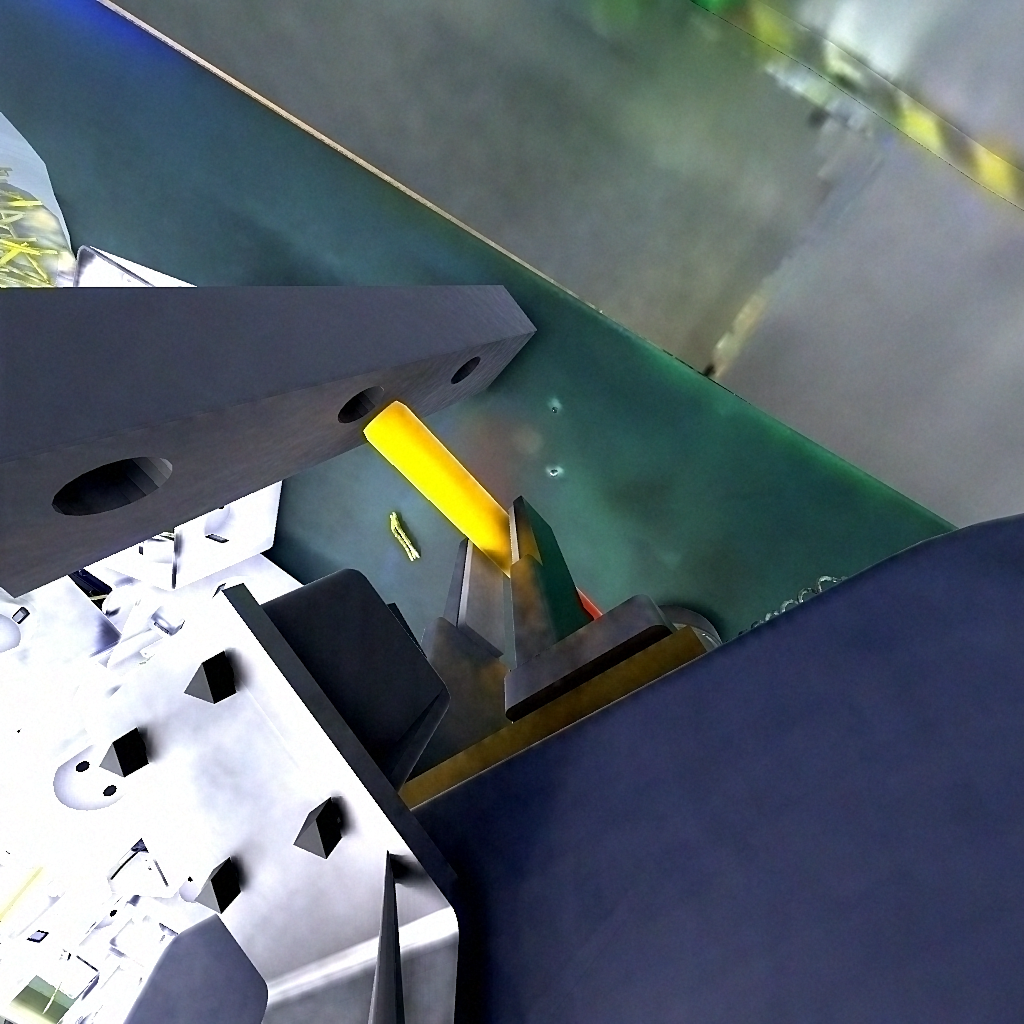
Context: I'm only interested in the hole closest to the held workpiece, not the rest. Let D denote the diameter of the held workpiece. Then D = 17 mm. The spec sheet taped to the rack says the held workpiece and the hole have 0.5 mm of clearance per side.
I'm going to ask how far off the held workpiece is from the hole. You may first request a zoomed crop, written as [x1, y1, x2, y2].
[280, 320, 530, 570]
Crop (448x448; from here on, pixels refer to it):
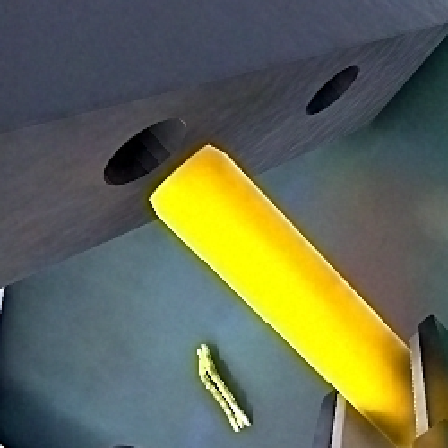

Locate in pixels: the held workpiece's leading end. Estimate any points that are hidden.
(179, 172)

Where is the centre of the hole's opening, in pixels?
(146, 152)

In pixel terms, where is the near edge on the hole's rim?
(132, 137)

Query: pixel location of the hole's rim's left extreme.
(106, 183)

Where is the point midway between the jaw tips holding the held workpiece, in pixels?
(403, 386)

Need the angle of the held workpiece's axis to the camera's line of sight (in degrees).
85°

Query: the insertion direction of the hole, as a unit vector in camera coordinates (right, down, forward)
[-0.64, -0.76, -0.11]

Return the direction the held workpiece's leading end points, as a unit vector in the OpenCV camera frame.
[-0.64, -0.69, -0.33]

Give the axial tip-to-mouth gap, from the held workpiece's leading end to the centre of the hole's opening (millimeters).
6 mm

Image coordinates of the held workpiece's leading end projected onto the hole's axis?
(169, 180)

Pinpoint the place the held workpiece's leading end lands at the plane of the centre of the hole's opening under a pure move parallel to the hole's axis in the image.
(156, 145)

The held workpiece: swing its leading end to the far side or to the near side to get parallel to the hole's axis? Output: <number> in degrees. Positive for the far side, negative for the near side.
13

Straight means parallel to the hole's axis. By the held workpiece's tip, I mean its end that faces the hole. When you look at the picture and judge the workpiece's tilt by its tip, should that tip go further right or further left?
The tip should go further right.

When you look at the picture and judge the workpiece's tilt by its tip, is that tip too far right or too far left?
The tip is too far left.

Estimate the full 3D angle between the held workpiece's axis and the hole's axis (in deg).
14°
